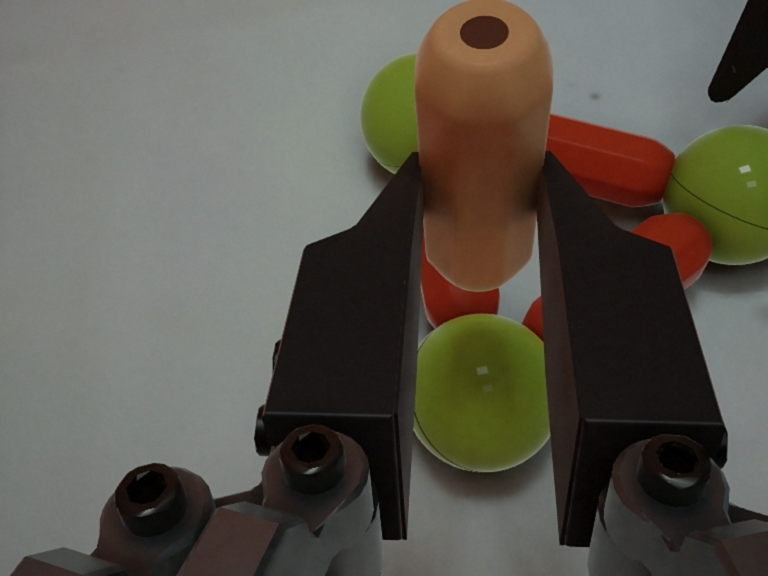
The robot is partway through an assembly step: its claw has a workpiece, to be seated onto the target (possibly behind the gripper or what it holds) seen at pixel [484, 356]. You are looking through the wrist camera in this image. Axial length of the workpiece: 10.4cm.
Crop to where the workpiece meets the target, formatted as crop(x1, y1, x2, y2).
crop(330, 200, 600, 470)
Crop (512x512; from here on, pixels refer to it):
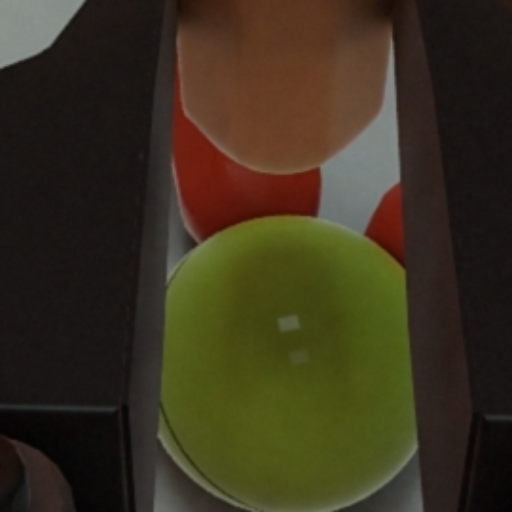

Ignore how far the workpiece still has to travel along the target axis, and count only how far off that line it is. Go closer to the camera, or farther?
Closer.

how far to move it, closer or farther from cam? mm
closer, 3.5 mm

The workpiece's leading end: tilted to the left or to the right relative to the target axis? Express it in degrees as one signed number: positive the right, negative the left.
1
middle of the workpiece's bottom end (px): (276, 255)
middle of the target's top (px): (293, 296)
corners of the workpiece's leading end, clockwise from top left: (140, 253), (276, 140), (415, 256), (277, 381)
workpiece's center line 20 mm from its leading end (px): (279, 154)
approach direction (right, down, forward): [0.07, 0.53, 0.85]
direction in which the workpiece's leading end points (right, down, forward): [0.08, 0.53, 0.84]
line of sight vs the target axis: 27 deg
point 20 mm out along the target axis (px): (300, 200)
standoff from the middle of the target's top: 2.4 mm
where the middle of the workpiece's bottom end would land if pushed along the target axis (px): (276, 265)
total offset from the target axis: 4.1 mm
